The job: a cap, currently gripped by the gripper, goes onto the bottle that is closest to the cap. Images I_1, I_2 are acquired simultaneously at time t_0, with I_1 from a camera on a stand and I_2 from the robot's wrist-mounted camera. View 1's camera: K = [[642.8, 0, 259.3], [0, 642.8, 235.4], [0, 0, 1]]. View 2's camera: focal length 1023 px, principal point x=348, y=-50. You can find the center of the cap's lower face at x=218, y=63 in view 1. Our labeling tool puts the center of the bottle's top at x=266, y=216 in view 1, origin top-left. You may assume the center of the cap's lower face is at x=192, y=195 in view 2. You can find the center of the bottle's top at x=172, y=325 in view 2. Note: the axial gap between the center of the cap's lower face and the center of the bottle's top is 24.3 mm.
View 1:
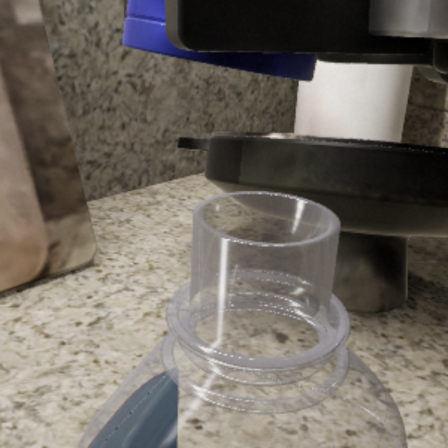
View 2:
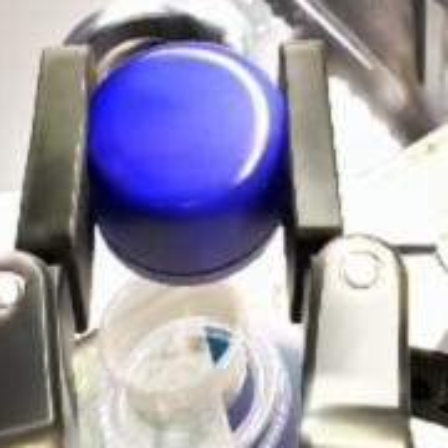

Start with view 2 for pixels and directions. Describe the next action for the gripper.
Tilt the cap's upper end 3.1° to the left and 9.9° away from the viewer, pivoting on its leading end. Move the cap 8.6 mm to the left and 5.8 mm toward the viewer. Then push it straight on.
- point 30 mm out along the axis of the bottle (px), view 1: x=281, y=34
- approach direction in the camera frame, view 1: [-0.07, 0.91, 0.40]
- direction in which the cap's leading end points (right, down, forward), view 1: [-0.18, 0.95, 0.26]
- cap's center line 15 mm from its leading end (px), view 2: x=187, y=146
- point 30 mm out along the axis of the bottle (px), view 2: x=140, y=219
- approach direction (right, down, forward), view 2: [0.05, 0.77, 0.64]
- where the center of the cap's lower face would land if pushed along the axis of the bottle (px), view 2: x=212, y=280
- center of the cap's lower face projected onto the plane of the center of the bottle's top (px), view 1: x=212, y=204
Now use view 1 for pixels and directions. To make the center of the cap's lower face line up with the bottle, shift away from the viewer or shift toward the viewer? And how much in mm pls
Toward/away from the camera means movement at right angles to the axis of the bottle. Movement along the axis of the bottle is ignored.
toward, 4.0 mm
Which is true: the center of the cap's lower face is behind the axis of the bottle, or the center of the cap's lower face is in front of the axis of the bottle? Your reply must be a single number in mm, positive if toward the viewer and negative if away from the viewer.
-4.0
